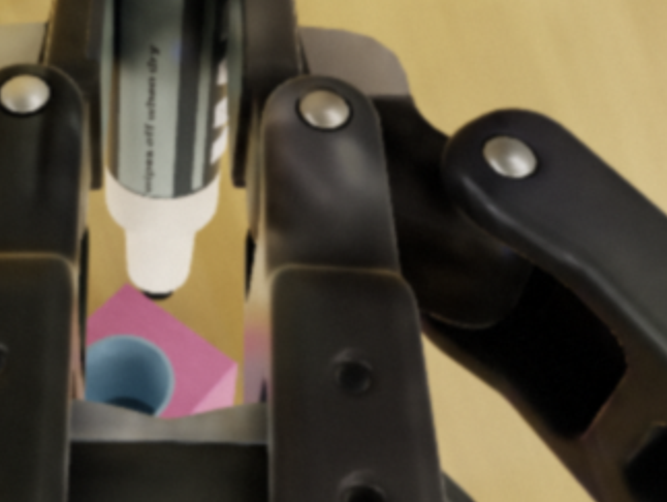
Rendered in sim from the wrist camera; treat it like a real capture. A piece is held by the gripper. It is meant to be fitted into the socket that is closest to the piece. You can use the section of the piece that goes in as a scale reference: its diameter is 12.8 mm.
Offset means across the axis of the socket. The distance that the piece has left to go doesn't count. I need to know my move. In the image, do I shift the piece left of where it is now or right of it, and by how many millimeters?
Left of it, 6 mm

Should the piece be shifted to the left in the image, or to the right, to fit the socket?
It should be shifted to the left.

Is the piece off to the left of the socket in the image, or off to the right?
It's off to the right.

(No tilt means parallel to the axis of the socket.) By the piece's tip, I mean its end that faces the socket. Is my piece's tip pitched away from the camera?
No.

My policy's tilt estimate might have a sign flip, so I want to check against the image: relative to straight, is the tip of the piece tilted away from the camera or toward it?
The tip is tilted toward the camera.
